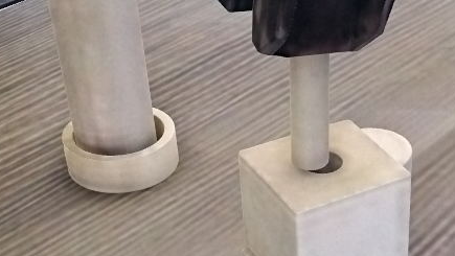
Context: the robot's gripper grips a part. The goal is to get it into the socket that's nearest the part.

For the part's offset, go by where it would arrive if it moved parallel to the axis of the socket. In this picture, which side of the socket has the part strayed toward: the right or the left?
It has strayed toward the left.
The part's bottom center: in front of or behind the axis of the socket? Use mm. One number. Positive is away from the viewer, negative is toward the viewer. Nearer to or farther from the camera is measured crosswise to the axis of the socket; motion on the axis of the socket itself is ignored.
-1
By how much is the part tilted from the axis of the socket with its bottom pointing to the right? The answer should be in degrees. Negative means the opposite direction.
-1
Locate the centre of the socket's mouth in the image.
(322, 161)
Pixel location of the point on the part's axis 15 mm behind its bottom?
(309, 103)
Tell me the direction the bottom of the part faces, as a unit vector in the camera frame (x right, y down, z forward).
[-0.06, 0.77, 0.64]
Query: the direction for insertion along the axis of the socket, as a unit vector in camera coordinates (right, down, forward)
[-0.04, 0.77, 0.63]
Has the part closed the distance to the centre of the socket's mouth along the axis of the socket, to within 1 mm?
yes
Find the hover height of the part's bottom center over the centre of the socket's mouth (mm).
1
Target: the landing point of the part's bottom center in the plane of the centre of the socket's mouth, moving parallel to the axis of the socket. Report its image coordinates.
(310, 163)
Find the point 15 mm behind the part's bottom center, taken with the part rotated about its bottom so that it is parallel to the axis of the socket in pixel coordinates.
(308, 103)
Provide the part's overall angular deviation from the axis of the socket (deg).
1
